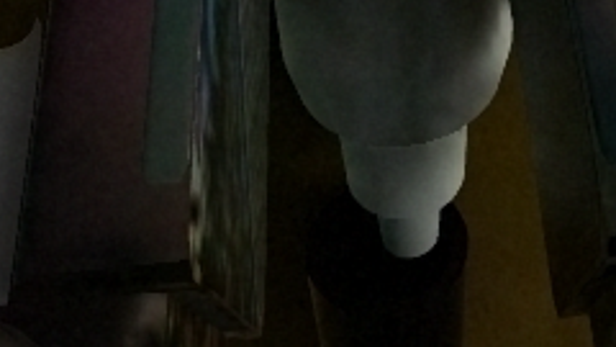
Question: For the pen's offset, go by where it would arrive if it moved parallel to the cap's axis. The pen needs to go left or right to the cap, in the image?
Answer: Left

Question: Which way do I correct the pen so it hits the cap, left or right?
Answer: left

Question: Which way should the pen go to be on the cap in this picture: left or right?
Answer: left
